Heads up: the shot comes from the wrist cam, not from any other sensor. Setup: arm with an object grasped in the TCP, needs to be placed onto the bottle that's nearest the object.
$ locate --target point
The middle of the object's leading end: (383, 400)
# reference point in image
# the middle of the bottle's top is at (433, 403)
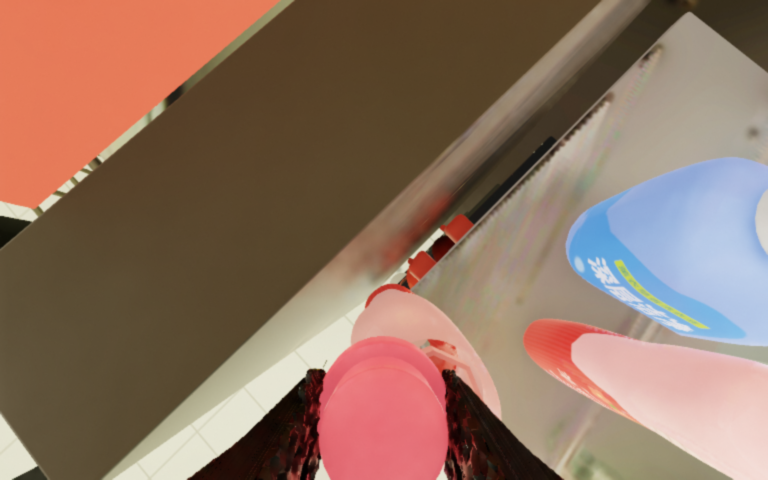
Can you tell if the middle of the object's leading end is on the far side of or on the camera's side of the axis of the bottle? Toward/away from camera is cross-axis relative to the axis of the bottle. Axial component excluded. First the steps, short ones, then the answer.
Leading end at (383, 400), bottle at (433, 403)
Gap along the axis ≈ 2.4 mm
Pushed straight on, it lands at (383, 397)
Its miss has a component of 15.3 px towards the camera
Scale that way ≈ 3.53 px/mm
Offset = 15.3 / 3.53 = 4.3 mm
Answer: camera's side
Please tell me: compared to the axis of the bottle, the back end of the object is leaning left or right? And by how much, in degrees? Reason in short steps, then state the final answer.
Leading end at (383, 400)
20 mm back along its center line: (383, 425)
If it were straight, that would be at (382, 431)
The difference has a component of 2.2 px right
At about 4.32 px/mm, that's 2.2 / 4.32 = 0.5 mm
Its back end leans asin(0.5 / 20) = 1° that way, so its leading end points left
Answer: 1° right
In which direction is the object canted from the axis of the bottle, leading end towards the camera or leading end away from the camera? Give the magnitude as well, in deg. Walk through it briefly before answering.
Leading end at (383, 400)
20 mm back along its center line: (383, 425)
If it were straight, that would be at (382, 431)
The difference has a component of 5.4 px towards the camera
At about 4.6 px/mm, that's 5.4 / 4.6 = 1.2 mm
Its back end leans asin(1.2 / 20) = 3° that way, so its leading end points away from the camera
Answer: 3° away
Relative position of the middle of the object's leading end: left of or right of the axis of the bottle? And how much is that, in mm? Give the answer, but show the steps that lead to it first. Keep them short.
Leading end at (383, 400), bottle at (433, 403)
Gap along the axis ≈ 2.4 mm
Pushed straight on, it lands at (383, 397)
Its miss has a component of 48.3 px left
Scale that way ≈ 3.34 px/mm
Offset = 48.3 / 3.34 = 14.5 mm
Answer: 14.5 mm left
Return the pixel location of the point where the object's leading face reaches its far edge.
(395, 468)
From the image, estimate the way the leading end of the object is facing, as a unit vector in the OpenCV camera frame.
[-0.01, 0.20, 0.98]
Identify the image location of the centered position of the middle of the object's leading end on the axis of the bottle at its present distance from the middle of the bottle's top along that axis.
(434, 406)
